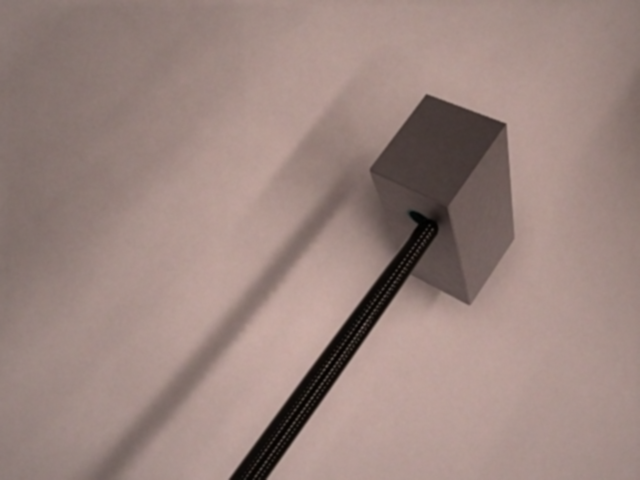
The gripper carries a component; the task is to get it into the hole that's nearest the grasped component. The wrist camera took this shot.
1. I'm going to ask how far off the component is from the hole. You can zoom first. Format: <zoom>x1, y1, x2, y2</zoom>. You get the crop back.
<zoom>390, 190, 490, 290</zoom>
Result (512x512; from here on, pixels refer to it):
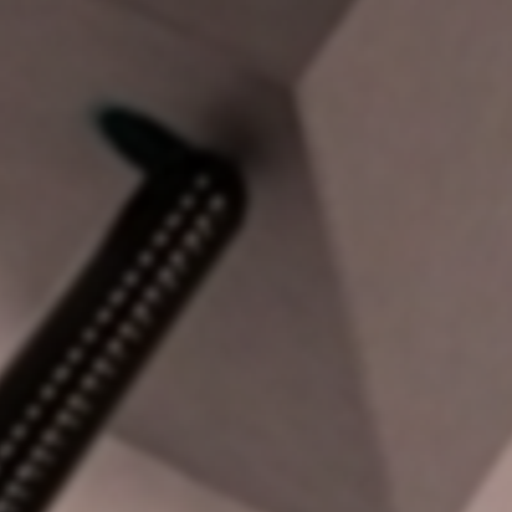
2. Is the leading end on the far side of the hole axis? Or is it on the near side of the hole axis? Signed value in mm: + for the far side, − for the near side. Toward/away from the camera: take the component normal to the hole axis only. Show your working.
Leading end at (223, 162), hole at (157, 152)
Gap along the axis ≈ 0.1 mm
Pushed straight in, it lands at (224, 161)
Its miss has a component of 30.5 px to the near side
Scale that way ≈ 7.26 px/mm
Offset = 30.5 / 7.26 = 4.2 mm
Final answer: -4.2
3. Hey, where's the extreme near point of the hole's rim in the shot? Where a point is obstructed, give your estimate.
(171, 131)
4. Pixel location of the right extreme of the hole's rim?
(214, 191)
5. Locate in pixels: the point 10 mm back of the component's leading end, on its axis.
(115, 312)
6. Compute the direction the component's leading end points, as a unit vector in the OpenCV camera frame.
[0.58, -0.74, 0.33]
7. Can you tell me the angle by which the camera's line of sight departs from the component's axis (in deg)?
64°
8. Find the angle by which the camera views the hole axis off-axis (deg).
69°
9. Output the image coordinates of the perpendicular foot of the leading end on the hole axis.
(156, 153)
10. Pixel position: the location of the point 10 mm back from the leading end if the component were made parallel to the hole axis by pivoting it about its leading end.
(113, 318)
